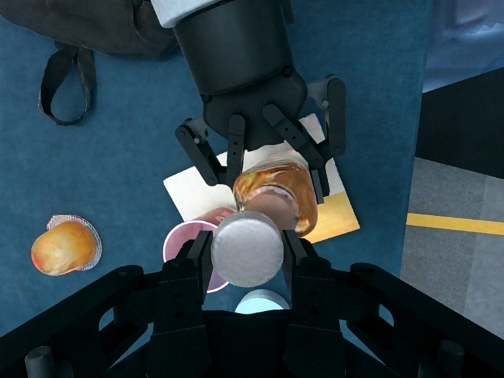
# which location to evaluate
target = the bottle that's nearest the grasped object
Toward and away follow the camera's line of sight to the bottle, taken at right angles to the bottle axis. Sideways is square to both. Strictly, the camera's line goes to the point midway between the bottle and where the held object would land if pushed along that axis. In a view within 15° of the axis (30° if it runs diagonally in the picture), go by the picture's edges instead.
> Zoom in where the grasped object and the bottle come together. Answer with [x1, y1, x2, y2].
[200, 180, 320, 300]
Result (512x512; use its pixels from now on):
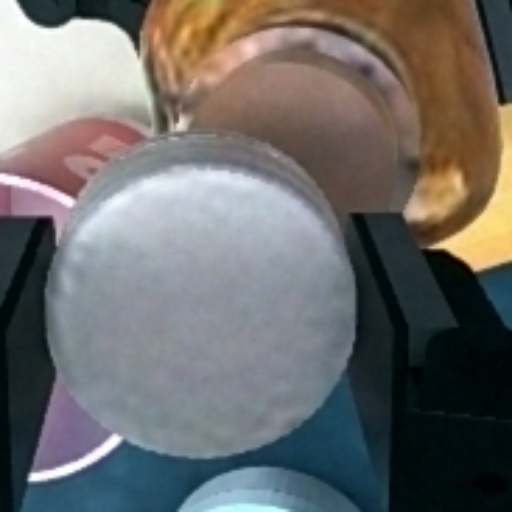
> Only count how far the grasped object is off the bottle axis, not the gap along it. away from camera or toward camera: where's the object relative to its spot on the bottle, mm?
away from camera, 11 mm
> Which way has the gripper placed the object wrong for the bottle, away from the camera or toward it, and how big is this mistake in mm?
Away from the camera, 11 mm.
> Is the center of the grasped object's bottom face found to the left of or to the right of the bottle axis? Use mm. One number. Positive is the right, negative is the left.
-5
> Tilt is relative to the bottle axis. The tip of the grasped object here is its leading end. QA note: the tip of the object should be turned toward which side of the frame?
Right
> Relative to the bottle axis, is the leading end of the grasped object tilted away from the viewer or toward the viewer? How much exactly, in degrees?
Away, 5.9 deg
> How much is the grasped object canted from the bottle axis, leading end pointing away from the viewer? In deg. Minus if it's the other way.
5.9
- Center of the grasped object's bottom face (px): (201, 265)
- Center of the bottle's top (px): (287, 170)
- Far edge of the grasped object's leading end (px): (142, 385)
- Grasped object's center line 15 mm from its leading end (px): (201, 312)
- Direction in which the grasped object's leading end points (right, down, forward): [-0.02, -0.20, 0.98]
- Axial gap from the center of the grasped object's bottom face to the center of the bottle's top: 18 mm
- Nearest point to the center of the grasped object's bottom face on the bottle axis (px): (267, 211)
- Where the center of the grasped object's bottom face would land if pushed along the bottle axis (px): (226, 219)
